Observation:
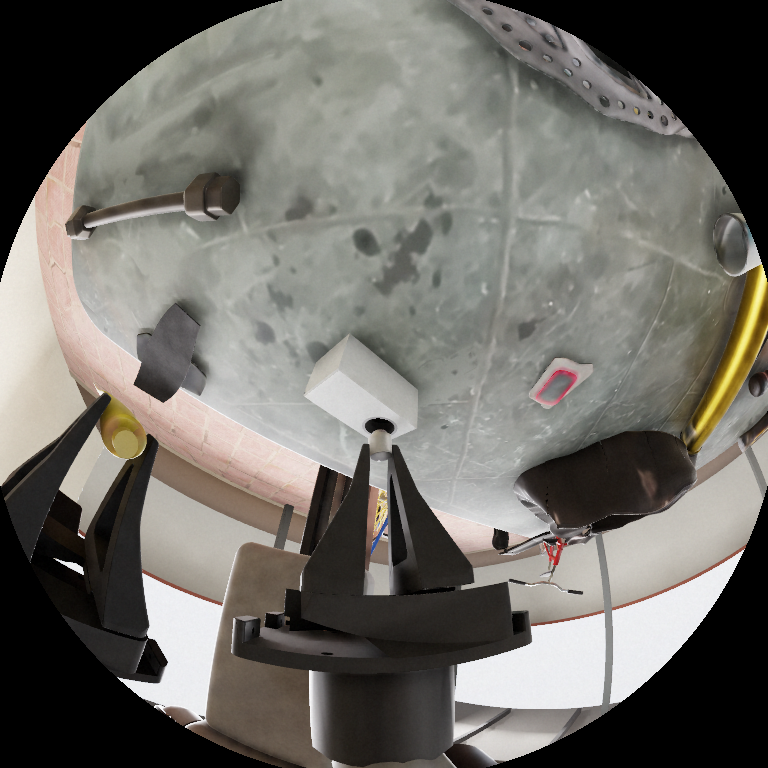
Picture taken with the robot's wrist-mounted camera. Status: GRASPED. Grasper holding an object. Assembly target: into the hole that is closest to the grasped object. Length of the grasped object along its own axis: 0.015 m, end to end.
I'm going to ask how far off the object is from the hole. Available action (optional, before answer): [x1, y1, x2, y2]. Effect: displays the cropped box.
[330, 380, 430, 480]
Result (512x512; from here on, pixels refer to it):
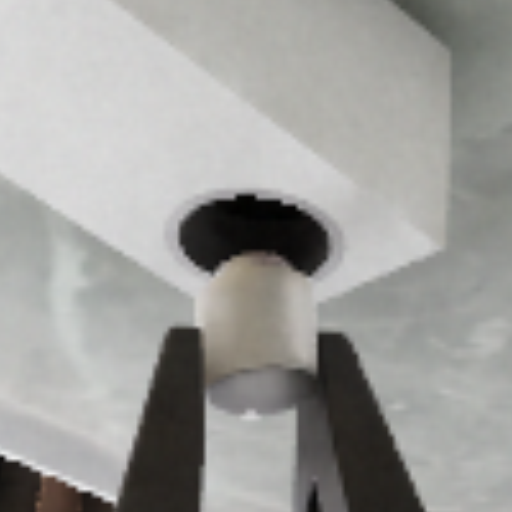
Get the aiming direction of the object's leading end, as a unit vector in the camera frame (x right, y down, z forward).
[-0.10, -0.74, 0.67]
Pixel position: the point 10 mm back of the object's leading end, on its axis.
[261, 354]
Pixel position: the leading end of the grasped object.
[252, 271]
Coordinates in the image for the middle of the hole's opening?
[254, 243]
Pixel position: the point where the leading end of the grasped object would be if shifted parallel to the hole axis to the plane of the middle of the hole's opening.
[256, 241]
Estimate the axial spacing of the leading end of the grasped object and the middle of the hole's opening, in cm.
0.39
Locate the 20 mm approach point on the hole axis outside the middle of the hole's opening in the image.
[232, 407]
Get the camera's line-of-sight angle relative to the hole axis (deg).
55
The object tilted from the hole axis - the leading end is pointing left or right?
Left
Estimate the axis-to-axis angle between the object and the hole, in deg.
11
